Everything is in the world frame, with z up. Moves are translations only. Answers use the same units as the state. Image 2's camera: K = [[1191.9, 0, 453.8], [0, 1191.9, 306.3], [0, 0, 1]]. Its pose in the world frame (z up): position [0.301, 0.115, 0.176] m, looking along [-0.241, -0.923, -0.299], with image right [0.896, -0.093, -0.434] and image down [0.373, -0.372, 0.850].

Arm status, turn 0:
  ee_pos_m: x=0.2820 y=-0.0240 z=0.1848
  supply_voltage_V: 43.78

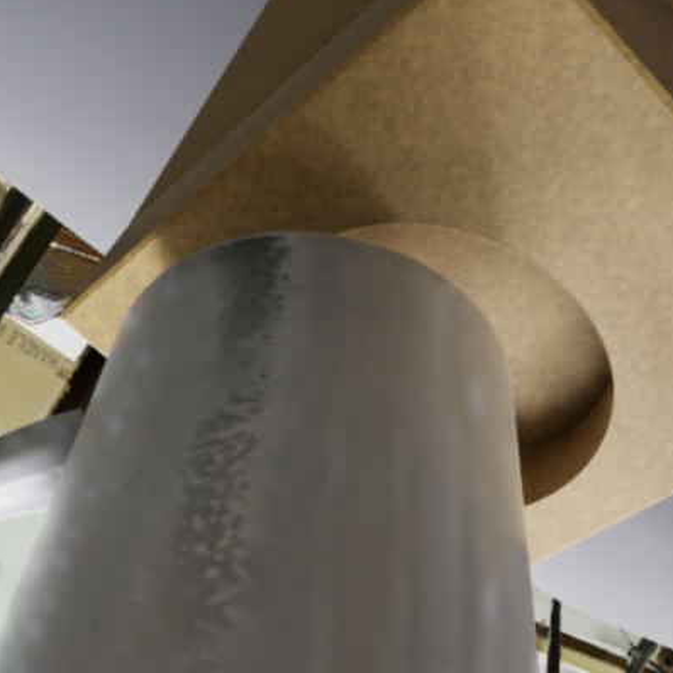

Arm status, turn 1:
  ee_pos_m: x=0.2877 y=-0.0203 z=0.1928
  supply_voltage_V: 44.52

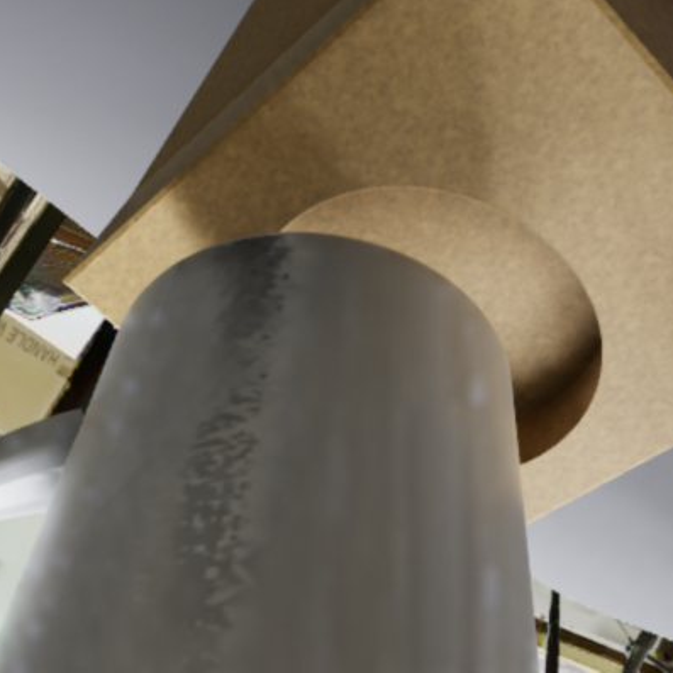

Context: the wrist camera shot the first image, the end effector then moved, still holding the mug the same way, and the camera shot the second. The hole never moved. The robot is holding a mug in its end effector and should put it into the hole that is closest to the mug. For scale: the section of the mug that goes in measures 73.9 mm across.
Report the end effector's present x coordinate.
0.2877 m

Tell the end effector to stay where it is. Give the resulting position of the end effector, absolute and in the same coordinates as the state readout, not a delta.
x=0.2877 y=-0.0203 z=0.1928

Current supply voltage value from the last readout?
44.52 V
